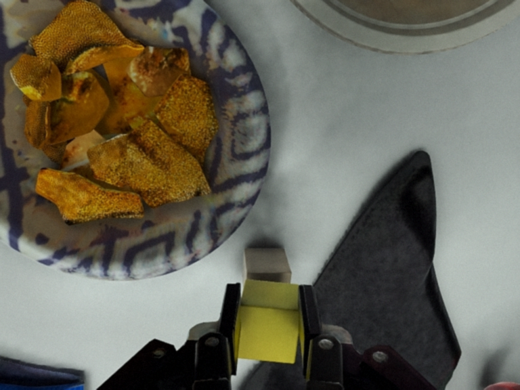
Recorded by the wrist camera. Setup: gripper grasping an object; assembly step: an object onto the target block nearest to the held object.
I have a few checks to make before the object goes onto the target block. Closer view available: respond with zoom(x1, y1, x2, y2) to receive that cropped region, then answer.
zoom(190, 230, 330, 370)
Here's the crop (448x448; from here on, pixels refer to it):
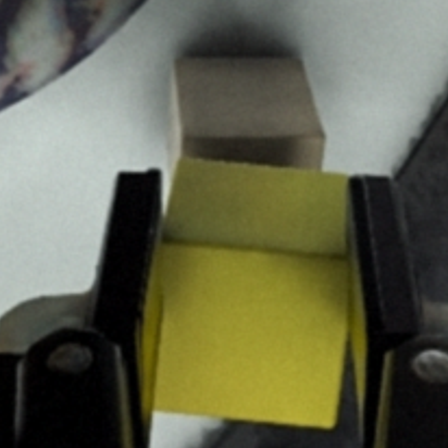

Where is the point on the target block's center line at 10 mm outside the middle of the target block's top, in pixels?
(258, 219)

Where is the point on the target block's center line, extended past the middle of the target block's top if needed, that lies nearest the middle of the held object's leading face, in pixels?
(265, 249)

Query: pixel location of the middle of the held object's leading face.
(254, 241)

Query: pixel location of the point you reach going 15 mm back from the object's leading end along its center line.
(254, 288)

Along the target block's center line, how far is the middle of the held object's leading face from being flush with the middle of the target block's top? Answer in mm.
18.3 mm

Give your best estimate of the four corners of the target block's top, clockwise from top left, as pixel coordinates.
(180, 136), (327, 135), (315, 234), (173, 236)

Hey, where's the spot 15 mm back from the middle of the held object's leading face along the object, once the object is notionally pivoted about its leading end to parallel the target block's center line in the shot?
(269, 301)

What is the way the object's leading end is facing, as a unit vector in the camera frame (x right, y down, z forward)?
[0.02, -0.23, 0.97]

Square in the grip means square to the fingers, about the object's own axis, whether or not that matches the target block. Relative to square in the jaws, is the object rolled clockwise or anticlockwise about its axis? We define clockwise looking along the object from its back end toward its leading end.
Clockwise

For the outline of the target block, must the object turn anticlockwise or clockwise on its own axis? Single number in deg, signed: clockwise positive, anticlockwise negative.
-1.2

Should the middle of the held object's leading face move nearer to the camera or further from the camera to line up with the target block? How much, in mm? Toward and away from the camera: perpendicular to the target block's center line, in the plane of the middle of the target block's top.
2.1 mm further

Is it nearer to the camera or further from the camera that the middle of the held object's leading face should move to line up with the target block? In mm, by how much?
2.1 mm further

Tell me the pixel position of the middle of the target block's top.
(249, 186)

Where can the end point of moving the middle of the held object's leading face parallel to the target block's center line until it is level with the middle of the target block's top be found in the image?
(239, 179)

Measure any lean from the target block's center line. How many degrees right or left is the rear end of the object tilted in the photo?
6.8° left.

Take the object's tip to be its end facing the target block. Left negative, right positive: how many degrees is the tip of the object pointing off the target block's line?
6.8°

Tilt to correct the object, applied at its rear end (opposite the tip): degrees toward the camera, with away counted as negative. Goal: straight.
-10.7°

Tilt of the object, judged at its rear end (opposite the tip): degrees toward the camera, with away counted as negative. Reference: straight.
10.7°

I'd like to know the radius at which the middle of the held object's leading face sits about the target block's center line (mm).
2.6
